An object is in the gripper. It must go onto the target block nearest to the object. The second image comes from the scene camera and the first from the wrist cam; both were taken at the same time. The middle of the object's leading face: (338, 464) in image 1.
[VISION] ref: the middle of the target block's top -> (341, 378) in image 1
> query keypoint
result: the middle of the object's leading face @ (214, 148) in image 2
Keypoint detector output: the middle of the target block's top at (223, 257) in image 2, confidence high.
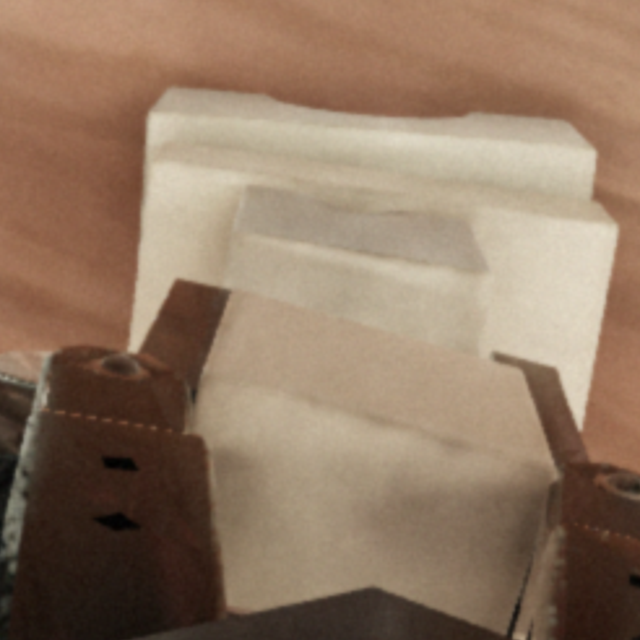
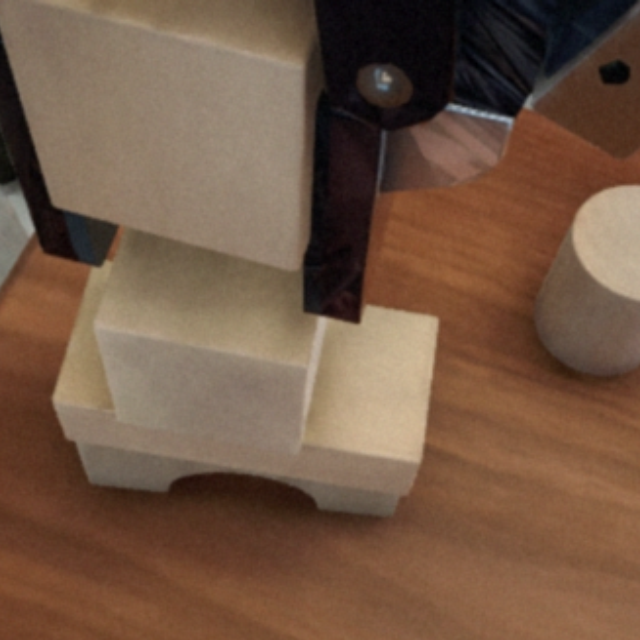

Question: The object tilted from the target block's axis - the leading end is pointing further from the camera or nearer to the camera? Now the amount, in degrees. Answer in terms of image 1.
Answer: further, 1.1°
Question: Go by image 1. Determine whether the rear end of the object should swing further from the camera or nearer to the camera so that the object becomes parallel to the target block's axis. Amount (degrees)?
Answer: further, 1.1°
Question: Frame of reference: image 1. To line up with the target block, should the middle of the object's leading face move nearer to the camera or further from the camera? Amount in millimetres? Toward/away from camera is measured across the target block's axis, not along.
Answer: nearer, 1 mm
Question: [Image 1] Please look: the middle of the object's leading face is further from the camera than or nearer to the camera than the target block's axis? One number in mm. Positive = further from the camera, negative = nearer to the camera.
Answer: 1
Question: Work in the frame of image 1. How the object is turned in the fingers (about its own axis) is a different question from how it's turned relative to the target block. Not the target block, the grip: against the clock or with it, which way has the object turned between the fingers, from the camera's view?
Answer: with
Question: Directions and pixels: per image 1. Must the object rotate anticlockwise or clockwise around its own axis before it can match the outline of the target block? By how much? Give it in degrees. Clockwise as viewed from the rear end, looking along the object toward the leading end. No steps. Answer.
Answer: anticlockwise, 6.1°
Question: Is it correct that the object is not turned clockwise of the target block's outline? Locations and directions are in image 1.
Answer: No
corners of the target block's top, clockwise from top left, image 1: (230, 228), (497, 273), (448, 522), (189, 481)
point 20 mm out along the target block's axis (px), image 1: (343, 438)
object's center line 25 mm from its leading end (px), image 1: (334, 563)
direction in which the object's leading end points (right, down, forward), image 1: [0.00, -0.20, 0.98]
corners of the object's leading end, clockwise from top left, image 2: (140, 35), (365, 93), (297, 276), (49, 209)
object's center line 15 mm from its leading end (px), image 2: (207, 46)
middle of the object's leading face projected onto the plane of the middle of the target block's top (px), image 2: (219, 266)
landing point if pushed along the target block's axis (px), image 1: (337, 391)
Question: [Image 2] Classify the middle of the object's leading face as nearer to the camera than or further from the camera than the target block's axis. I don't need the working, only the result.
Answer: nearer
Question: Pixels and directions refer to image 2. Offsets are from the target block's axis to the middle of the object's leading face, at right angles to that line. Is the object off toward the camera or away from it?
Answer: toward
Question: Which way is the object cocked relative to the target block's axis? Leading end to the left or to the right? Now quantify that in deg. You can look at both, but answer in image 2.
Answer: right, 1.2°
